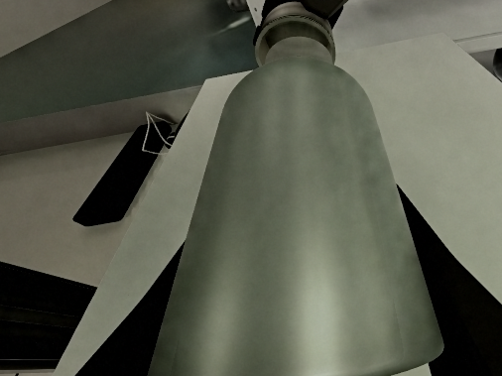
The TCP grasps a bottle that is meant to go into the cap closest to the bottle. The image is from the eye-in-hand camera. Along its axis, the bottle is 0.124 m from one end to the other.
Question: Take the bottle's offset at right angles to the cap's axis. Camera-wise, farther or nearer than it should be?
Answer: Farther
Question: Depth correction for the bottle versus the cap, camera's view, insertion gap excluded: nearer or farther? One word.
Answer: nearer
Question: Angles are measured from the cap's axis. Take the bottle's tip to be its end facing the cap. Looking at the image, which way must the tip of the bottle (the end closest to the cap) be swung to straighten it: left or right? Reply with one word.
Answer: right
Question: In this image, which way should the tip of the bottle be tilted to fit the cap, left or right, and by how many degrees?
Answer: Right, 3 degrees
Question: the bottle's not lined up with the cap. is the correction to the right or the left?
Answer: to the left
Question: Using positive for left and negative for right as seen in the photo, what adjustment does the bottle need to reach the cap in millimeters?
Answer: +2.4 mm
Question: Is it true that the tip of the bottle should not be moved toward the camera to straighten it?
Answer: Yes
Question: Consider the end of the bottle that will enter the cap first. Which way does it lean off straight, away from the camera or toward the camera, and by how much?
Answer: Toward the camera, 6°
